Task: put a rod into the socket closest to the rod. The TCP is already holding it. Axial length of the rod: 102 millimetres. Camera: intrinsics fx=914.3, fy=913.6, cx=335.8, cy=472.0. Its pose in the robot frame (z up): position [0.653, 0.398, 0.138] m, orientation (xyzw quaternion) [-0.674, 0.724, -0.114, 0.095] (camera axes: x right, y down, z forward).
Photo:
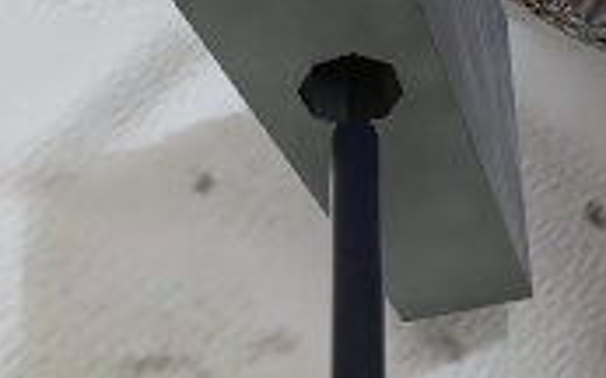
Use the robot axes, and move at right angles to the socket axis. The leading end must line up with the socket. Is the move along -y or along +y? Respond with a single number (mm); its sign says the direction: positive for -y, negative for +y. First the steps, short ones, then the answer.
Move right ≈ -0.3 mm, along [-0.05, -1.00, 0.06]
Move to the far side ≈ -0.5 mm, along [0.00, -0.06, -1.00]
y: -0.3 × -1.0 + -0.5 × -0.06 = 0.3 mm
Final answer: -0.3
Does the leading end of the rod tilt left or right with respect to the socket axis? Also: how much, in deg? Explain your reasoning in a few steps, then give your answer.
Leading end at [355, 138]
20 mm back along its center line: [357, 277]
If it were straight, that would be at [360, 307]
The difference has a component of 2.3 px left
At about 10.23 px/mm, that's 2.3 / 10.23 = 0.2 mm
Its back end leans asin(0.2 / 20) = 1° that way, so its leading end points right
Final answer: 1° right
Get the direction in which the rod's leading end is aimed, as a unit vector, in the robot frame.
[0.97, -0.08, -0.25]
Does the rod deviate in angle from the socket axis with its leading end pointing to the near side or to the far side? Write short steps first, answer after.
Leading end at [355, 138]
20 mm back along its center line: [357, 277]
If it were straight, that would be at [360, 307]
The difference has a component of 24.2 px to the near side
At about 4.9 px/mm, that's 24.2 / 4.9 = 4.9 mm
Its back end leans asin(4.9 / 20) = 14° that way, so its leading end points to the far side
Final answer: Far side
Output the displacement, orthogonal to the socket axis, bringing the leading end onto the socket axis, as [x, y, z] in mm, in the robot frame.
[0.0, 0.3, 0.5]
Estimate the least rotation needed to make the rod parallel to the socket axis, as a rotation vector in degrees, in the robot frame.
[-1, -14, 1]
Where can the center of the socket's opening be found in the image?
[350, 92]
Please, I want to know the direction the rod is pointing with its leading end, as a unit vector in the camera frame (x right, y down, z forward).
[0.00, -0.85, 0.52]
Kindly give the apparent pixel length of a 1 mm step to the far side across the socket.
6.4
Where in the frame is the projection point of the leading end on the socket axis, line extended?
[352, 135]
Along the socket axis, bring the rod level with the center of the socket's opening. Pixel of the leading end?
[353, 95]
